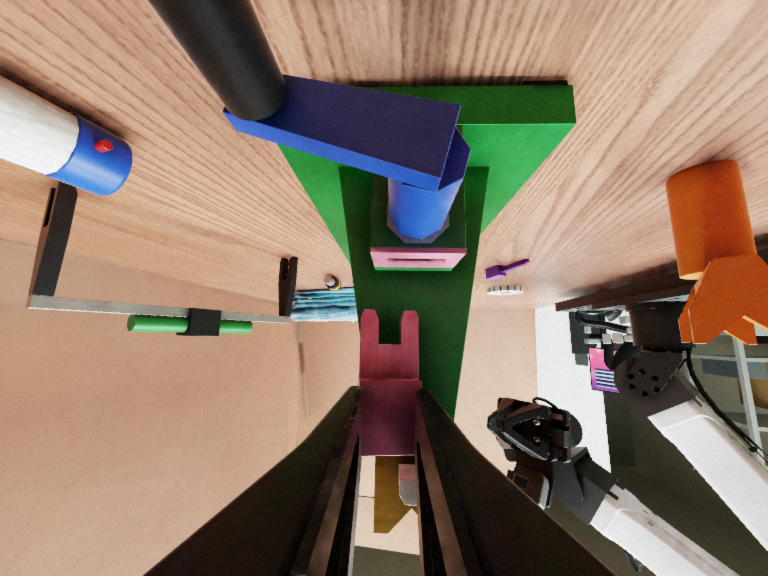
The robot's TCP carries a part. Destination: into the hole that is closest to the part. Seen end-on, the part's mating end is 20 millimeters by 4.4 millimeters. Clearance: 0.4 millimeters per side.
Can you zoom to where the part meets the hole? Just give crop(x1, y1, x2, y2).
crop(260, 200, 550, 490)
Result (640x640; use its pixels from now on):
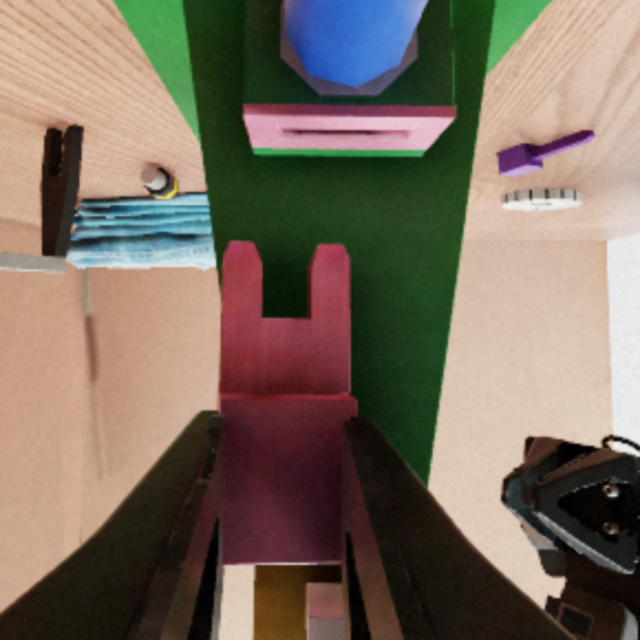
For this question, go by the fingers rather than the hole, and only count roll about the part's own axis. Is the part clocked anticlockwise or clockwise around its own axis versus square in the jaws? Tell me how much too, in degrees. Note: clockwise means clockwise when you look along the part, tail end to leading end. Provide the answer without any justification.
clockwise, 7°
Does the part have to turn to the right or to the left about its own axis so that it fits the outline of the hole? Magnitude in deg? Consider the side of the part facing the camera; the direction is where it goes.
left, 8°
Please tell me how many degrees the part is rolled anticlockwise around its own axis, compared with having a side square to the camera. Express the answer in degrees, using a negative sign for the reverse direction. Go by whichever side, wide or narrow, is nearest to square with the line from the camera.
-7
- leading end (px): (285, 243)
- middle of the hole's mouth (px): (343, 134)
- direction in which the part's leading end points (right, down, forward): [0.02, -0.98, 0.17]
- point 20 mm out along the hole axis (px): (343, 255)
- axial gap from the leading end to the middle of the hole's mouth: 18.4 mm
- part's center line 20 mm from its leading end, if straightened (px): (283, 372)
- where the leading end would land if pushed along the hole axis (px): (287, 132)
